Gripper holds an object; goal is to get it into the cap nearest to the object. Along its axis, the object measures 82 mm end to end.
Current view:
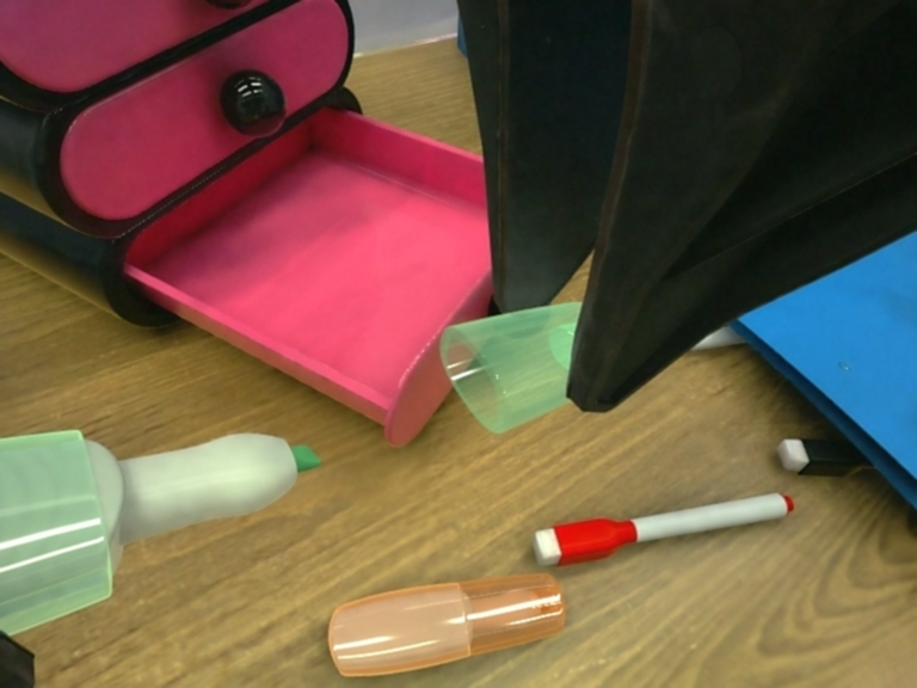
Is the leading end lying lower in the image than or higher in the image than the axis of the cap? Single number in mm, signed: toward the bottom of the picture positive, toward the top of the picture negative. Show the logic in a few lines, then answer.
Leading end at [317, 454], cap at [471, 379]
Gap along the axis ≈ 33.5 mm
Pushed straight in, it lands at [476, 399]
Its miss has a component of 21.3 px toward the bottom of the picture
Scale that way ≈ 5.01 px/mm
Offset = 21.3 / 5.01 = 4.3 mm
=> 4.3

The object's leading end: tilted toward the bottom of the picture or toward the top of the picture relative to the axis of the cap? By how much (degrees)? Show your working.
Leading end at [317, 454]
30 mm back along its center line: [122, 501]
If it were straight, that would be at [124, 521]
The difference has a component of 19.7 px toward the top of the picture
At about 6.91 px/mm, that's 19.7 / 6.91 = 2.9 mm
Its tail end leans asin(2.9 / 30) = 6° that way, so its leading end points toward the bottom of the picture
=> down, 6 degrees

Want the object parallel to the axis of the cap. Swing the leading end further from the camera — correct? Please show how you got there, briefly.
If it were straight, the object would be seen about 76° from end-on
It's seen about 67° from end-on
Its tail end leans 76 - 67 = 9° nearer to the camera, so its leading end points further from the camera
=> no
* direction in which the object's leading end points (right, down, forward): [0.78, -0.11, 0.61]
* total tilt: 10 degrees
